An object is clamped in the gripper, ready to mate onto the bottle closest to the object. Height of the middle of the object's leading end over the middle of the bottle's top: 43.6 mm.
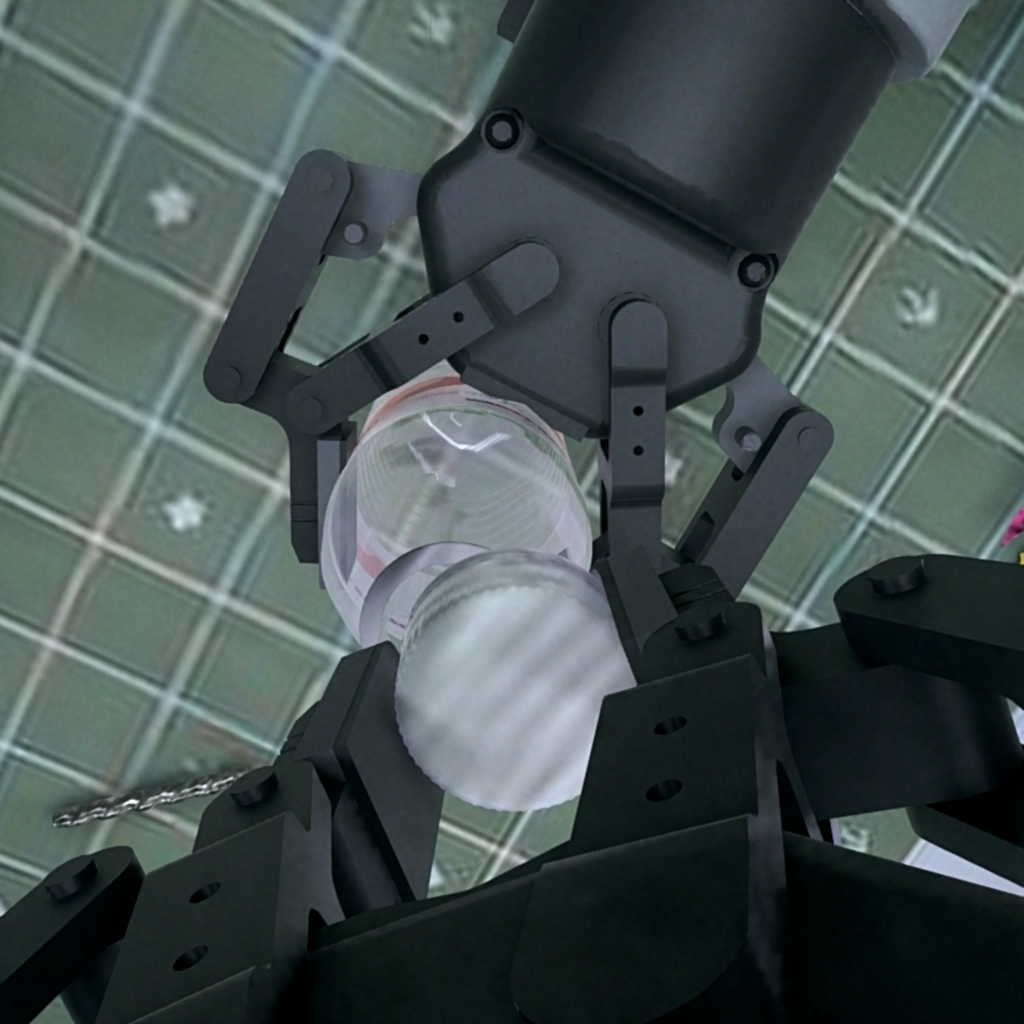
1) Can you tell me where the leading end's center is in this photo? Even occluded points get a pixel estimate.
(514, 654)

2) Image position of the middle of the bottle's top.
(452, 631)

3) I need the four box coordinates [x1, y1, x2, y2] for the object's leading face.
[401, 546, 626, 755]

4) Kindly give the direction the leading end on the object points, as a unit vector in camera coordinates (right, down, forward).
[-0.03, -0.28, 0.96]

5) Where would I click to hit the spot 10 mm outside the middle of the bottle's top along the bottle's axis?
(450, 654)

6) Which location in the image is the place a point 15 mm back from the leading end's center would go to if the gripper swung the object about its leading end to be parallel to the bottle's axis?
(518, 702)

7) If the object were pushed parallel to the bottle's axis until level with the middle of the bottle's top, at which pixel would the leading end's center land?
(507, 553)

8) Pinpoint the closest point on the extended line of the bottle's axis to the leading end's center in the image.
(444, 750)

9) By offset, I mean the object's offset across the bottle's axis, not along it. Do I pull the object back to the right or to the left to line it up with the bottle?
left

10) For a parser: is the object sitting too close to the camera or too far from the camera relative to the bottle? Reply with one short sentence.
It is too close to the camera.

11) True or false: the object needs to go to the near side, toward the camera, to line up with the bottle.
False

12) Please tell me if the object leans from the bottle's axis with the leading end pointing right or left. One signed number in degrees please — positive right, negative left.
0.0

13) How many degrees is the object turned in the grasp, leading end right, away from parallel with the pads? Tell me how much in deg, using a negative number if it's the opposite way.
-0.4
